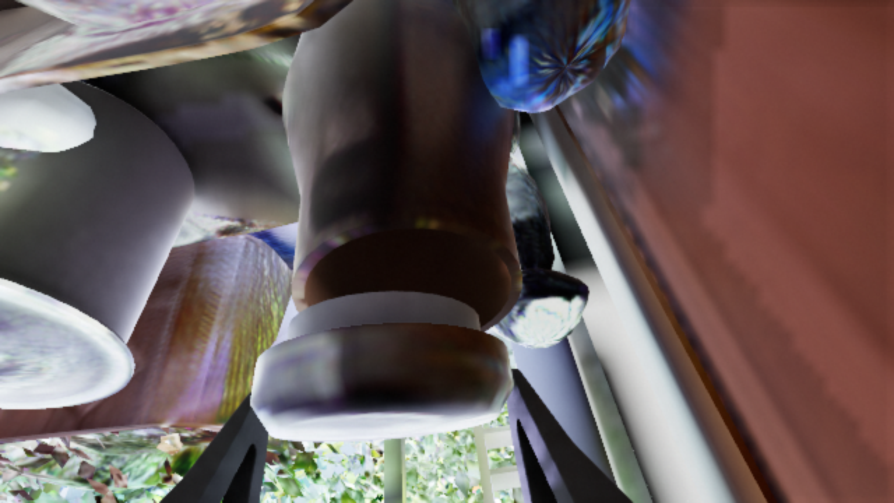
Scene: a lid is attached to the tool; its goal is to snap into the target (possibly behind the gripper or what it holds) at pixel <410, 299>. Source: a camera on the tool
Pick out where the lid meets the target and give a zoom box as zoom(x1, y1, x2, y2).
zoom(100, 3, 600, 503)
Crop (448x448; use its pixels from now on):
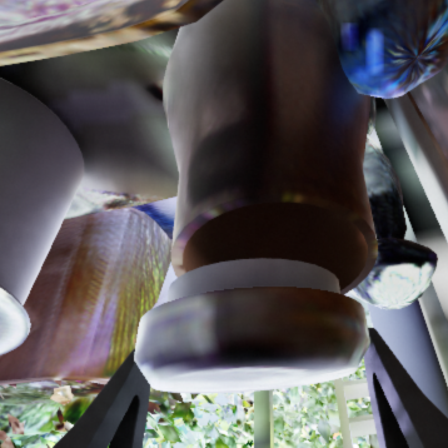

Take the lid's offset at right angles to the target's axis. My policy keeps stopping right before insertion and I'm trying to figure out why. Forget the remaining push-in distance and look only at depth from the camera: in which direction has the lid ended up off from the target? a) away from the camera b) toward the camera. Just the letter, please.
a

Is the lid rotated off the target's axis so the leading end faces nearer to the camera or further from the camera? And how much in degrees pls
nearer, 11°

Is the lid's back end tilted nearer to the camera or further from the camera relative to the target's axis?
further

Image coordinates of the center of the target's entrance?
[278, 265]

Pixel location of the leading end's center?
[257, 293]

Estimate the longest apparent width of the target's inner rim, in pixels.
184 px

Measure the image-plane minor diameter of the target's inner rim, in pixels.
107 px

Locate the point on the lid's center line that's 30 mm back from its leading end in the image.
[258, 374]

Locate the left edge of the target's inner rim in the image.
[183, 269]

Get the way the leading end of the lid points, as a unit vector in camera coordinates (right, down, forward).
[-0.09, -0.86, 0.50]

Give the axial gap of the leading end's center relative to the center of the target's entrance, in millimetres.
7 mm

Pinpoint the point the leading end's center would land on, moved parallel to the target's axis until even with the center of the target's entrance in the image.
[256, 278]

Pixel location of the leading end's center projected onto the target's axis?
[278, 280]
